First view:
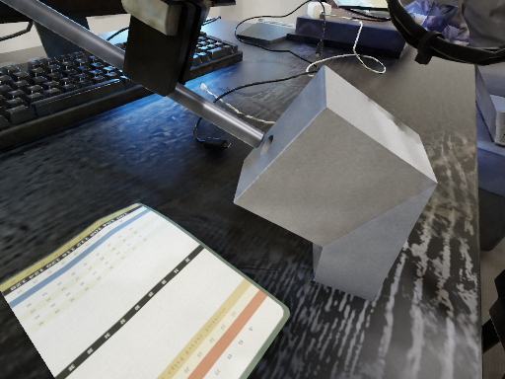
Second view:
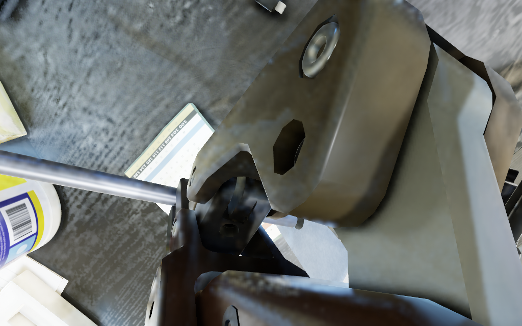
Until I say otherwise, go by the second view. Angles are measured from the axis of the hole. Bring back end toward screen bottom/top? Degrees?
Toward screen bottom, 12°
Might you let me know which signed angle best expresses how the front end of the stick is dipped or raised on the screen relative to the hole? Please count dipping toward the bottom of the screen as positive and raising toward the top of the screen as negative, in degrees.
+12°
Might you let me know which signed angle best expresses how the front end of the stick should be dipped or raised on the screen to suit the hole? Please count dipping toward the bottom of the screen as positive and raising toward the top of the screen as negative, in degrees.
-12°
